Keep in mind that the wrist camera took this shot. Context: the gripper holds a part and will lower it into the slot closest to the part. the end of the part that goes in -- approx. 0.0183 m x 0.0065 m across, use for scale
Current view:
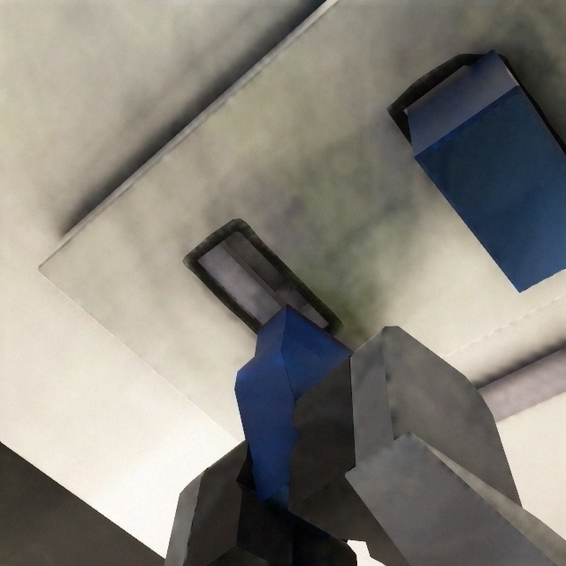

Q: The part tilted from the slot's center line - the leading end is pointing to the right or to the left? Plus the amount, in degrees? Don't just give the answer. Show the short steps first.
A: Leading end at [320, 350]
10 mm back along its center line: [319, 399]
If it were straight, that would be at [315, 398]
The difference has a component of 4.2 px to the right
At about 7.52 px/mm, that's 4.2 / 7.52 = 0.6 mm
Its tail end leans asin(0.6 / 10) = 3° that way, so its leading end points to the left
=> Left, 3°
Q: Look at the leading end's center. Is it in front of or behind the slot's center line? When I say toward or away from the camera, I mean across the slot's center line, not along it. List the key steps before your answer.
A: Leading end at [320, 350], slot at [264, 294]
Gap along the axis ≈ 3.7 mm
Pushed straight in, it lands at [321, 334]
Its miss has a component of 29.8 px away from the viewer
Scale that way ≈ 5.37 px/mm
Offset = 29.8 / 5.37 = 5.5 mm
=> Behind
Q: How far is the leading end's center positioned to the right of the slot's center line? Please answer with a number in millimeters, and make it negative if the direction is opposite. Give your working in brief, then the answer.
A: Leading end at [320, 350], slot at [264, 294]
Gap along the axis ≈ 3.7 mm
Pushed straight in, it lands at [321, 334]
Its miss has a component of 63.5 px to the right
Scale that way ≈ 6.7 px/mm
Offset = 63.5 / 6.7 = 9.5 mm
=> 9.5
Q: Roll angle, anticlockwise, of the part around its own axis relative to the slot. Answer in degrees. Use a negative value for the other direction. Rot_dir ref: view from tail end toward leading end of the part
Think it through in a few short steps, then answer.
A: Across its leading end, its midline runs from [272, 316] to [365, 382]
Matched to the slot, that would run from [279, 311] to [358, 386]
So it's rolled about 9° anticlockwise
=> 9
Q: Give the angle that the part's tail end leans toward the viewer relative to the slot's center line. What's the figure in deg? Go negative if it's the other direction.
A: 0
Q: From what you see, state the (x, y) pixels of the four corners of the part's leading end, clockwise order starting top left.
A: [257, 329], [287, 303], [380, 370], [350, 393]
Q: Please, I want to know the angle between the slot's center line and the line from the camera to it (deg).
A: 36°
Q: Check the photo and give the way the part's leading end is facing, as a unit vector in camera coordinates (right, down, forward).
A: [0.06, -0.56, 0.82]
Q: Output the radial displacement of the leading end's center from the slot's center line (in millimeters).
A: 11.0 mm
